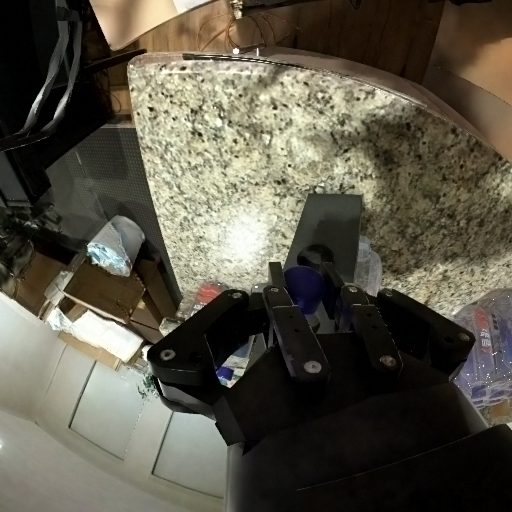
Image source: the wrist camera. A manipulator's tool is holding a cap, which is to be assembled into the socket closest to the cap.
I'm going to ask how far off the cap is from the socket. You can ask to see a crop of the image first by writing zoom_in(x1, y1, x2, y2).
zoom_in(250, 260, 360, 370)
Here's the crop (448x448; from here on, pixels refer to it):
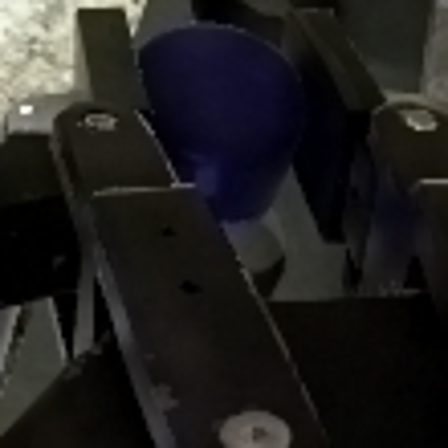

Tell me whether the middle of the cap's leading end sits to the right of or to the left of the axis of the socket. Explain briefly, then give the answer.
Leading end at [196, 164], socket at [194, 254]
Gap along the axis ≈ 31.1 mm
Pushed straight in, it lands at [218, 248]
Its miss has a component of 24.1 px right
Scale that way ≈ 5.27 px/mm
Offset = 24.1 / 5.27 = 4.6 mm
So: right

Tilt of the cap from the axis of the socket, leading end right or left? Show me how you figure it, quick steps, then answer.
Leading end at [196, 164]
20 mm back along its center line: [218, 83]
If it were straight, that would be at [178, 94]
The difference has a component of 41.6 px right
At about 6.63 px/mm, that's 41.6 / 6.63 = 6.3 mm
Its rear end leans asin(6.3 / 20) = 18° that way, so its leading end points left
So: left

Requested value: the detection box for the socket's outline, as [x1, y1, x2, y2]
[105, 176, 286, 338]

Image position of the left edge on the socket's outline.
[106, 278]

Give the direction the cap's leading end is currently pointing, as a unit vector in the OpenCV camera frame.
[-0.04, 0.73, 0.68]

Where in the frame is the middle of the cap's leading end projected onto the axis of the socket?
[169, 170]
